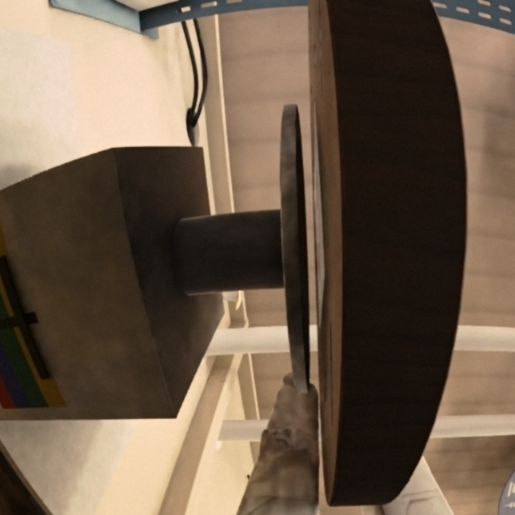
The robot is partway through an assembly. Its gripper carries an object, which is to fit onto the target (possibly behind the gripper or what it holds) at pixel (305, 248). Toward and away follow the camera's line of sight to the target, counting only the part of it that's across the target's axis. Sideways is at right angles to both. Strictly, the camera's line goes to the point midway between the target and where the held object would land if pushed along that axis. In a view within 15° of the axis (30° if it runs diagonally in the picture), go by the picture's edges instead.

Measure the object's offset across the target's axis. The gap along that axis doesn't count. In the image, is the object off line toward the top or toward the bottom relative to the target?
Toward the top
